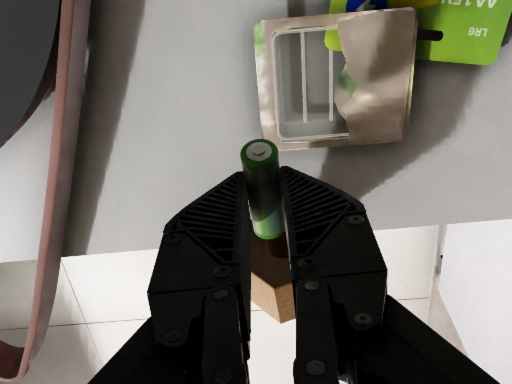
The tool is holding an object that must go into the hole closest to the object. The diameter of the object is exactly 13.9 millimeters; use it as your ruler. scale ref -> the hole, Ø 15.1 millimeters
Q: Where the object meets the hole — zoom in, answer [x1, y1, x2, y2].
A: [180, 150, 340, 310]
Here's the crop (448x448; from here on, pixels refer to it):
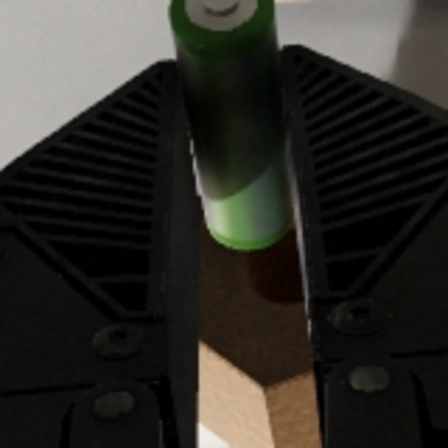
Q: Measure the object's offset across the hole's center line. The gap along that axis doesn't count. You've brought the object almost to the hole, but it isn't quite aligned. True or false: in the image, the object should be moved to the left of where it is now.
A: False
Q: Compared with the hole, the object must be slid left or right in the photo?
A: Right
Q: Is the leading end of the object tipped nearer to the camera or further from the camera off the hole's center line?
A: further
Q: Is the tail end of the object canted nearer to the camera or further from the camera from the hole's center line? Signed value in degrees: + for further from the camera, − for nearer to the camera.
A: -2
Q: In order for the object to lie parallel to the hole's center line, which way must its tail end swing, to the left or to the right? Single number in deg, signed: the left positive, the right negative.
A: 1
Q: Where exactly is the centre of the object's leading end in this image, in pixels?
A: (249, 216)
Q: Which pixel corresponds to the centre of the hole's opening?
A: (289, 265)
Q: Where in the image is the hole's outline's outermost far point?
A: (282, 228)
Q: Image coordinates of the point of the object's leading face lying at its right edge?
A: (293, 210)
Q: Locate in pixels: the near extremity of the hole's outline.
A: (295, 303)
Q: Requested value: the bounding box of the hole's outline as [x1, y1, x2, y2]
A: [244, 228, 334, 304]
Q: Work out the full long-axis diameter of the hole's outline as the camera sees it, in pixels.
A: 90 px
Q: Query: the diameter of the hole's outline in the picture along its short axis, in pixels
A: 75 px
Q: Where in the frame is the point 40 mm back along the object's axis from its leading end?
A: (227, 49)
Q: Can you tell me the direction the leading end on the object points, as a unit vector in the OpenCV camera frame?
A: [0.10, 0.62, 0.78]
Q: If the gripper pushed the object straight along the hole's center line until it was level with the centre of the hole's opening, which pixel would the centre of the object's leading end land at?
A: (259, 271)
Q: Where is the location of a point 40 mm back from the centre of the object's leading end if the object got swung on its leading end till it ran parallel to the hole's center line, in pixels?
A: (219, 44)
